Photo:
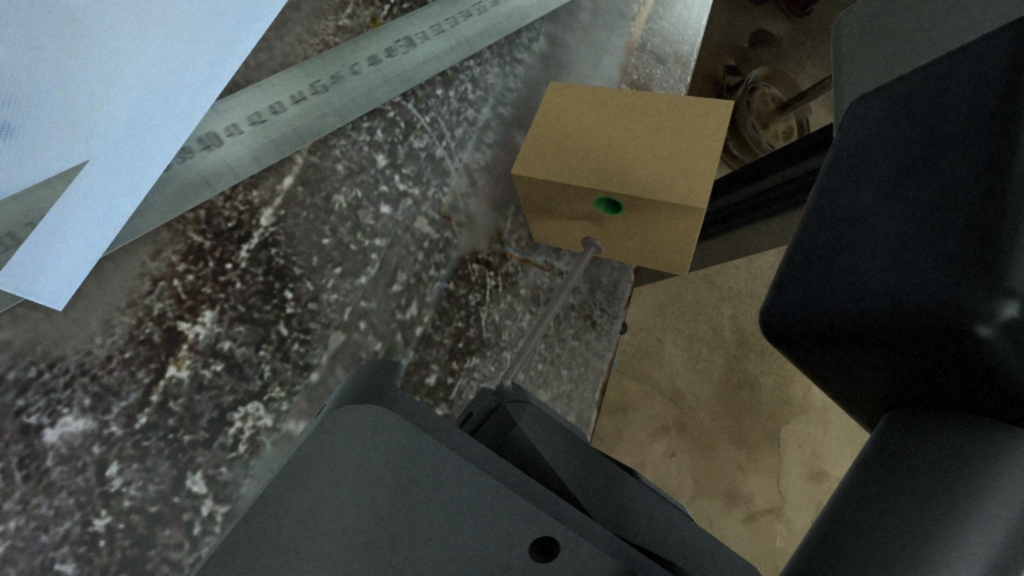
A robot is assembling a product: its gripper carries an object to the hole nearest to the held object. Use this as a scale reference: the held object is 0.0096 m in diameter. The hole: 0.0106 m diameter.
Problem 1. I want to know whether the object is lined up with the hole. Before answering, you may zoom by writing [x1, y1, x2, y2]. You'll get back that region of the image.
[500, 170, 690, 360]
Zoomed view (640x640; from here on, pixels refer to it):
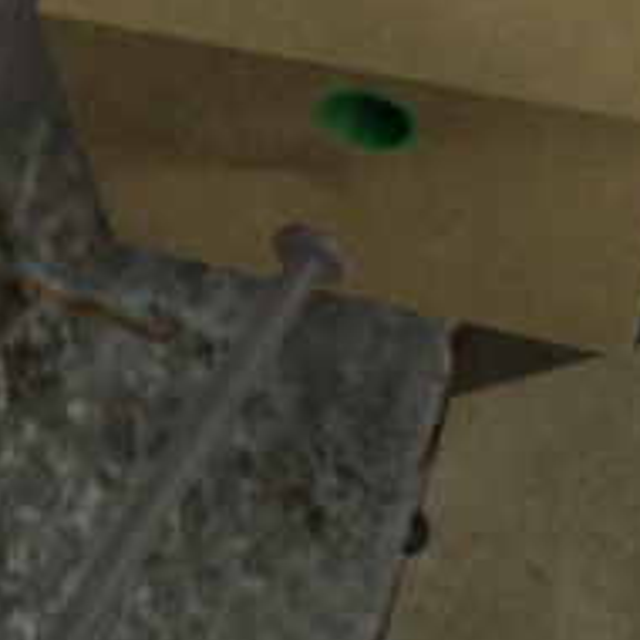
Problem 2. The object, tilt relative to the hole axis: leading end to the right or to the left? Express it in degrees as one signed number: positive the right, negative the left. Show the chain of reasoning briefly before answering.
Leading end at x=319, y=243
50 mm back along its center line: x=97, y=593
If it were straight, that would be at x=183, y=637
The difference has a component of 95.2 px to the left
At about 9.31 px/mm, that's 95.2 / 9.31 = 10.2 mm
Its back end leans asin(10.2 / 50) = 12° that way, so its leading end points to the right
=> 12
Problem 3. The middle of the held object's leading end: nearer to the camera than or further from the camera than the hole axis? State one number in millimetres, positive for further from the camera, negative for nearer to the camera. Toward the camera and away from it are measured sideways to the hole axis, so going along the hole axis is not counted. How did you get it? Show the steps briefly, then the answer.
Leading end at x=319, y=243, hole at x=367, y=120
Gap along the axis ≈ 12.3 mm
Pushed straight in, it lands at x=349, y=157
Its miss has a component of 40.2 px further from the camera
Scale that way ≈ 4.51 px/mm
Offset = 40.2 / 4.51 = 8.9 mm
=> 8.9
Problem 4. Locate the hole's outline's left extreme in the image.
x=323, y=106
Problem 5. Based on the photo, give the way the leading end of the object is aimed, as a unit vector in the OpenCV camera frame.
[0.53, -0.79, 0.31]
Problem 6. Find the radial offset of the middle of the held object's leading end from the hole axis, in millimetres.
8.9
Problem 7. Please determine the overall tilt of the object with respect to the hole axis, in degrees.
12
